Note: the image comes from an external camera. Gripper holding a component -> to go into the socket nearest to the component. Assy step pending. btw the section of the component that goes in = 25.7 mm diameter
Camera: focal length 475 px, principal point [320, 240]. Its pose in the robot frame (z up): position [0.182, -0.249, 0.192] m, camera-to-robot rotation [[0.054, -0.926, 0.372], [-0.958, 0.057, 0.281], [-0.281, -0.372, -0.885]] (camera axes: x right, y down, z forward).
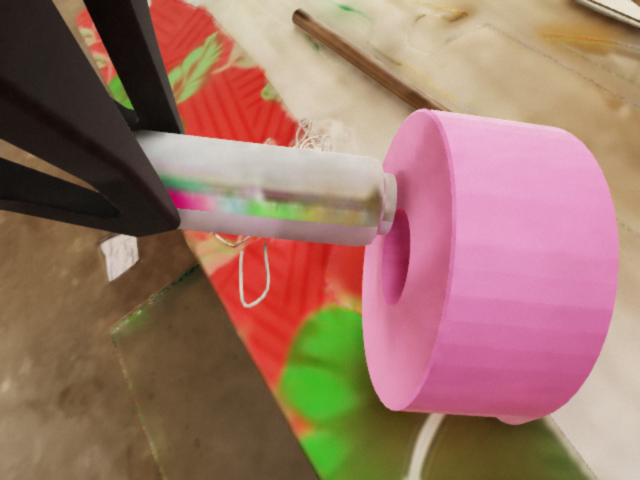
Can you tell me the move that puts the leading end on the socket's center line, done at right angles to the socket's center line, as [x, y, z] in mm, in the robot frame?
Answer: [-15.3, 0.7, -1.5]

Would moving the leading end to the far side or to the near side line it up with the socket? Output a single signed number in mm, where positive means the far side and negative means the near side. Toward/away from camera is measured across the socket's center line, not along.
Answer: -5

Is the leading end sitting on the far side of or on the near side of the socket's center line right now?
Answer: far side

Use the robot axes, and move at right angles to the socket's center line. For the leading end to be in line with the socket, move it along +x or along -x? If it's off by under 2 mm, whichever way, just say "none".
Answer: -x

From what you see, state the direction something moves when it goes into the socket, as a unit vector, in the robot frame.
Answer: [0.00, -0.91, -0.42]

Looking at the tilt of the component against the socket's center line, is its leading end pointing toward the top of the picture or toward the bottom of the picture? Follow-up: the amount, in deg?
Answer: up, 1°

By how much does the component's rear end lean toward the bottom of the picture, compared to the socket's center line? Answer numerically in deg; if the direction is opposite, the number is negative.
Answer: +1

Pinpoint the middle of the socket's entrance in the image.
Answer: [394, 257]

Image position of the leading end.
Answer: [388, 204]

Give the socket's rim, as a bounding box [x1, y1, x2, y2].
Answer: [381, 208, 410, 306]

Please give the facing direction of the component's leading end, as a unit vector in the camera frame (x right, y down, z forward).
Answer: [0.99, 0.10, 0.11]

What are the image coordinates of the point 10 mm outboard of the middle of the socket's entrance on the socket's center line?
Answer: [359, 253]

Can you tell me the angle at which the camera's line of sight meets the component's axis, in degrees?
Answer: 76°

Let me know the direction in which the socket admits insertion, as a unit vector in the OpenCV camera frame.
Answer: [0.99, 0.10, 0.12]

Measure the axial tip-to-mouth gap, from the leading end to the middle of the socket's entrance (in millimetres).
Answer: 2 mm

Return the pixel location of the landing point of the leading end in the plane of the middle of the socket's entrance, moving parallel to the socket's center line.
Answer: [395, 205]

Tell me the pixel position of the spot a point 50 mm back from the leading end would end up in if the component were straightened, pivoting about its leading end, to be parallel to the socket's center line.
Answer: [212, 184]
